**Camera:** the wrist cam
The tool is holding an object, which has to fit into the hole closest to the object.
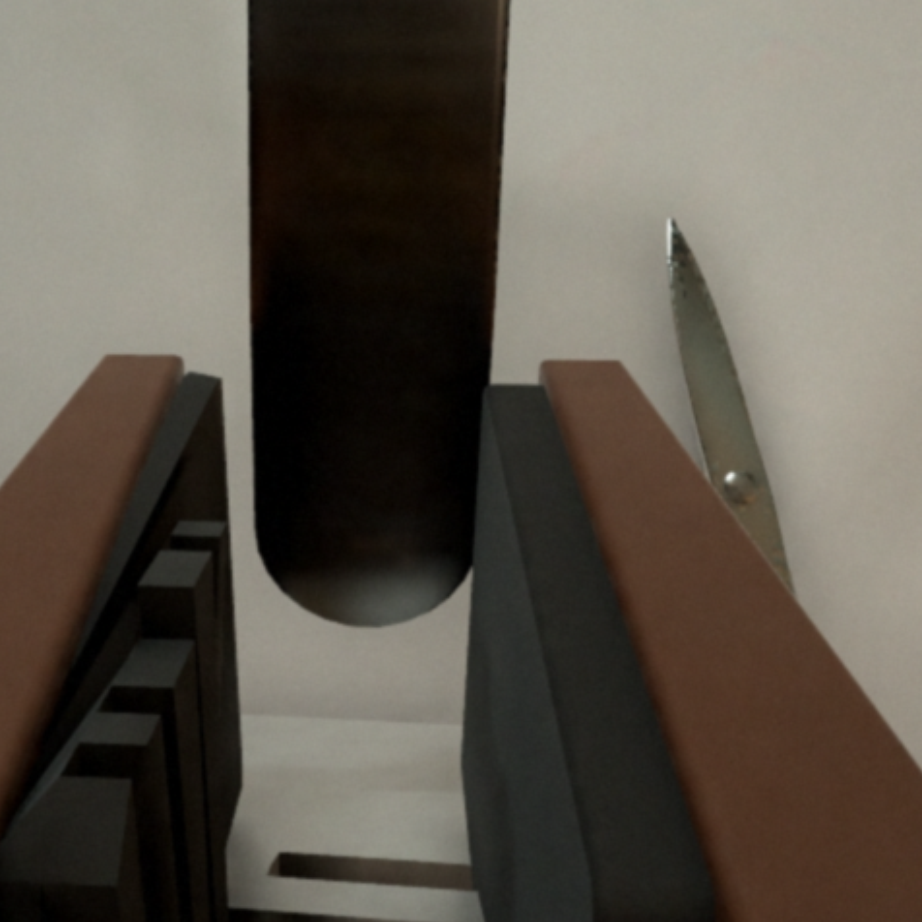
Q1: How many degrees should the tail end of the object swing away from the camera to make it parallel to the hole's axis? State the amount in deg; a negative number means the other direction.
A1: 23
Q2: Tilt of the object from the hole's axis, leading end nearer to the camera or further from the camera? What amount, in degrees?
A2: 23° further
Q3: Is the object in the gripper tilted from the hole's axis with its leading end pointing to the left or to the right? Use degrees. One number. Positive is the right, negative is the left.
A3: -1
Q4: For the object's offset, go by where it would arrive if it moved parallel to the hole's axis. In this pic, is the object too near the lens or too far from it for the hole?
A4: Too far
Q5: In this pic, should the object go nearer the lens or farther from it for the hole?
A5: Nearer
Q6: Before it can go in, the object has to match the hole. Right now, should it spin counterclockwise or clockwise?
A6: clockwise
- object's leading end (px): [365, 617]
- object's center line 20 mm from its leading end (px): [372, 285]
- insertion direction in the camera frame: [-0.01, 1.00, 0.04]
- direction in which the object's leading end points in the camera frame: [0.00, 0.90, 0.43]
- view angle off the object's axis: 57°
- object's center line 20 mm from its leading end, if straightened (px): [369, 271]
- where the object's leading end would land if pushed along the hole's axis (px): [363, 828]
